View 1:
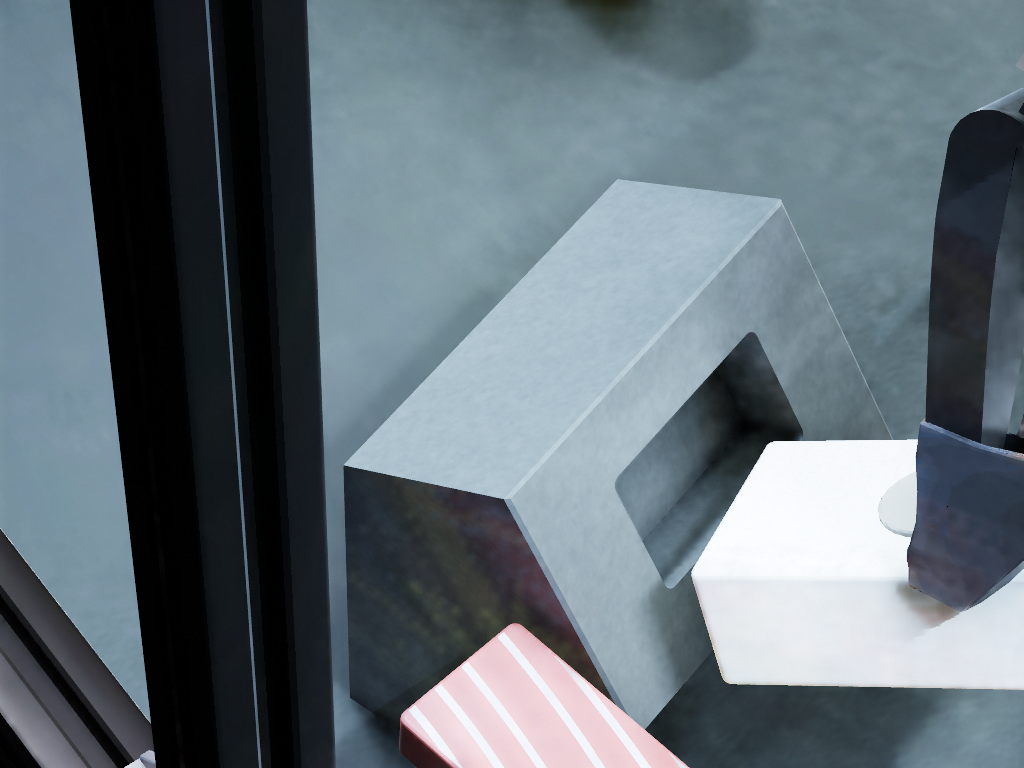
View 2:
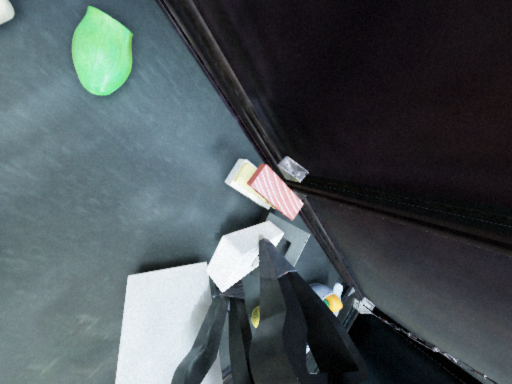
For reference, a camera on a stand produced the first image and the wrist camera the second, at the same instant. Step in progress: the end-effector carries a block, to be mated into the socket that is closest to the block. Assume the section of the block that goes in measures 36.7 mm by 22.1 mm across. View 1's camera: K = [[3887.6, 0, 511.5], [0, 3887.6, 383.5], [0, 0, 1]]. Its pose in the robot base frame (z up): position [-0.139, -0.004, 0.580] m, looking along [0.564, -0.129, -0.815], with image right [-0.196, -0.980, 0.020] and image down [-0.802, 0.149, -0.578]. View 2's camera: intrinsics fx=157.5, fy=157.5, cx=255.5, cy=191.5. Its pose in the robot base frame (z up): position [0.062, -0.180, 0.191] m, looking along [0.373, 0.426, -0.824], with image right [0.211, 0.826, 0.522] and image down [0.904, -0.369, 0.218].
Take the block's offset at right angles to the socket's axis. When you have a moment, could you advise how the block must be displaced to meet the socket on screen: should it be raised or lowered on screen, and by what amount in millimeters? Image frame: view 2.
Lowered, 14.3 mm
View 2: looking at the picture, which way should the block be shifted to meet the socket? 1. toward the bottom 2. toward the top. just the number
1
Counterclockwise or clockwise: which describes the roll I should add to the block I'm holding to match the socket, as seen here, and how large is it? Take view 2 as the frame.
Counterclockwise, 8°.
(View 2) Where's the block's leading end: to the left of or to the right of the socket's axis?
Left
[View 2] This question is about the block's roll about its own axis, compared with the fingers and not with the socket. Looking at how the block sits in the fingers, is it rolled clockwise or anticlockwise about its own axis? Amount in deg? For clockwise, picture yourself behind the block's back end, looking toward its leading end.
Anticlockwise, 19°
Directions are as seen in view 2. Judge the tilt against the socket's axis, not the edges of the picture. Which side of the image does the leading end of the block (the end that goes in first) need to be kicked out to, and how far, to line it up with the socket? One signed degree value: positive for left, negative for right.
15°
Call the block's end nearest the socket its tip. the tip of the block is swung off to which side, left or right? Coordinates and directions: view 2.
right
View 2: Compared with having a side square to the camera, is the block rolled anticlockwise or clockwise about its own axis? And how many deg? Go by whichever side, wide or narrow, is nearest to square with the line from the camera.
Anticlockwise, 26°
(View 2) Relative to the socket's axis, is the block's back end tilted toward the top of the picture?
No
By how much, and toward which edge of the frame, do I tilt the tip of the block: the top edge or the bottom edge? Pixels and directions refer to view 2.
13° toward the bottom edge
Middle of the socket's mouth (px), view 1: (711, 459)
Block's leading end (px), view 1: (744, 561)
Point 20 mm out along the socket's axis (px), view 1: (804, 477)
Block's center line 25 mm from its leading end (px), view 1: (892, 561)
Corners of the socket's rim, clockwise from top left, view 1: (752, 327), (806, 436), (669, 592), (611, 483)
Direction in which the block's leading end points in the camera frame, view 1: [-0.88, 0.02, 0.47]
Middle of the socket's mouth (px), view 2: (274, 252)
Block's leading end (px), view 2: (268, 239)
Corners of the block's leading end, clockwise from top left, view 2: (268, 219), (285, 232), (268, 258), (254, 244)
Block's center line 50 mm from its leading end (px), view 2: (240, 254)
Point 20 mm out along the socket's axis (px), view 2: (269, 254)
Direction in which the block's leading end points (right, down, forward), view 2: [0.54, -0.01, 0.84]
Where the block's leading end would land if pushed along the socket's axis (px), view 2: (271, 239)
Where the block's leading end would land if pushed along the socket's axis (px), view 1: (696, 550)
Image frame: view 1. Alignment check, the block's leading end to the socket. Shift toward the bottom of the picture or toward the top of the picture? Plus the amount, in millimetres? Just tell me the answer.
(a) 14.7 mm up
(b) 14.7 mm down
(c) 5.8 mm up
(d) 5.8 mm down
a
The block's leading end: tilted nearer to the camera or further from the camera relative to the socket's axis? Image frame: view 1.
Nearer
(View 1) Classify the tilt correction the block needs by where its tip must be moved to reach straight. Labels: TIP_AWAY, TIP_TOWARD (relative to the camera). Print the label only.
TIP_AWAY
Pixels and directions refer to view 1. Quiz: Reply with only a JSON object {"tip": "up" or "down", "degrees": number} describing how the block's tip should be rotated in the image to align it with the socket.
{"tip": "up", "degrees": 11}
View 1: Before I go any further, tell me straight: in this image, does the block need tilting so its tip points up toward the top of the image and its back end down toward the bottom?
Yes
